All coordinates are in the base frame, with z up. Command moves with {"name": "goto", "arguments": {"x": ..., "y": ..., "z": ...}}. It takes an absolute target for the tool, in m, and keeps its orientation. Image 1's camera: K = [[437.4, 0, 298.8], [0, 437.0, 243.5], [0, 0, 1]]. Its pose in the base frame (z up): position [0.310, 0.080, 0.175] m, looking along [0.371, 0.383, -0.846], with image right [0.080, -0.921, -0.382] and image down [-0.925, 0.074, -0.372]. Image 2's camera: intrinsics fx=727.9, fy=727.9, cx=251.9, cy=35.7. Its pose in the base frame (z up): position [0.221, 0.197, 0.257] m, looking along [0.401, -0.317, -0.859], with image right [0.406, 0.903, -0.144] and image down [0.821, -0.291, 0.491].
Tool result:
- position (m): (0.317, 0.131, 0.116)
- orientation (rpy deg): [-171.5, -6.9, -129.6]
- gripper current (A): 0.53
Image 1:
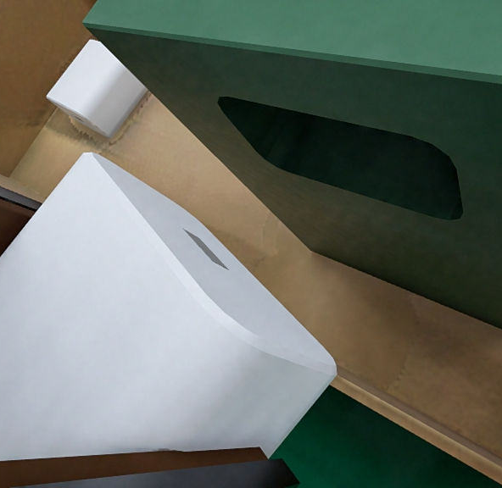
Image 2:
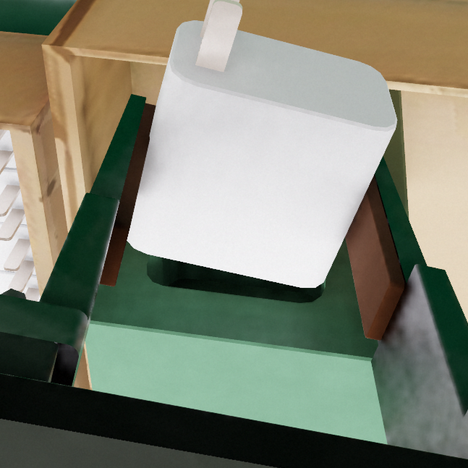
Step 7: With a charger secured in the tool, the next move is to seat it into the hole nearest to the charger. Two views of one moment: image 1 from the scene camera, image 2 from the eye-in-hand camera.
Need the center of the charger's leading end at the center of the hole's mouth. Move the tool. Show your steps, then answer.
Now at (0.317, 0.131, 0.116)
Move by (0.027, -0.013, -0.020)
x: 0.317 + 0.027 = 0.344
y: 0.131 - 0.013 = 0.118
z: 0.116 - 0.020 = 0.096
Final answer: {"name": "goto", "arguments": {"x": 0.344, "y": 0.118, "z": 0.096}}
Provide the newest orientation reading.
[-171.5, -6.9, -129.6]
